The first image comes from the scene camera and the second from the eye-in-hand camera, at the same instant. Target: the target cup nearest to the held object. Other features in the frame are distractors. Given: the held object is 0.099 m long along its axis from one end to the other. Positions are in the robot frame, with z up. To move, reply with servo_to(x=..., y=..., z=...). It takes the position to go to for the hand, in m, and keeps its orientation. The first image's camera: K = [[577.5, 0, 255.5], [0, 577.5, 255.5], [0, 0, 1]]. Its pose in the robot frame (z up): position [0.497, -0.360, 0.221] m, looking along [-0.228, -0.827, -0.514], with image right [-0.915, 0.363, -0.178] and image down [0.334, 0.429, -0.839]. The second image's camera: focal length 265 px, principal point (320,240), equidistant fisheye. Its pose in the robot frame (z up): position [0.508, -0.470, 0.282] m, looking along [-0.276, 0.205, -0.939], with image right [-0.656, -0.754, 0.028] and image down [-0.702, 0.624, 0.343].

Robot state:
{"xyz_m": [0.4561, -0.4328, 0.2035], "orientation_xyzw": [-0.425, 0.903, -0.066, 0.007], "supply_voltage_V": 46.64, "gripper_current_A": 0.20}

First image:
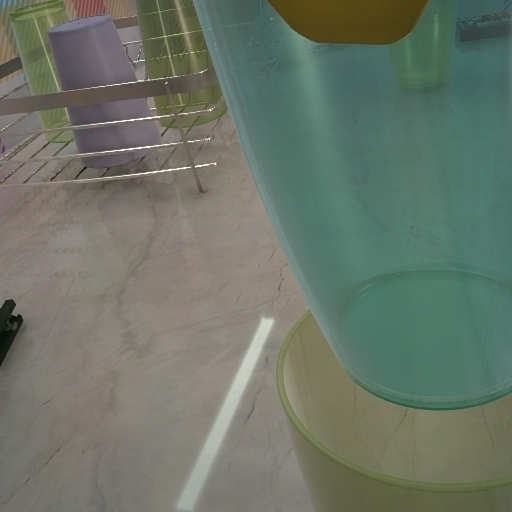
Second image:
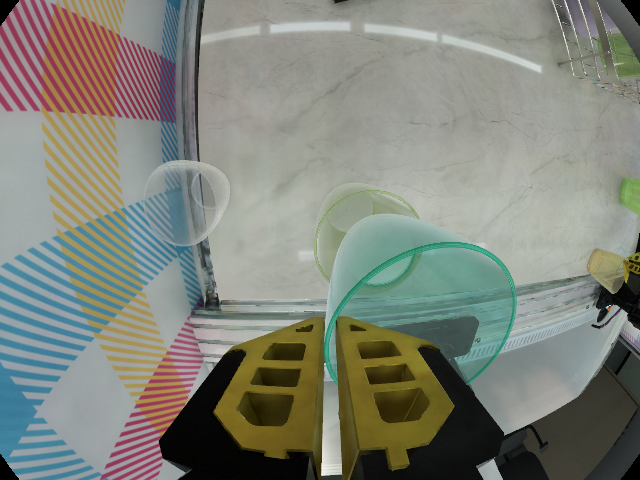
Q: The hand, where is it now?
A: [0.4561, -0.4328, 0.2035]
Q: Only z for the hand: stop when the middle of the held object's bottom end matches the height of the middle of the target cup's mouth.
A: servo_to(x=0.4561, y=-0.4328, z=0.2006)
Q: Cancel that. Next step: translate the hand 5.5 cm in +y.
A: servo_to(x=0.4561, y=-0.3778, z=0.2035)
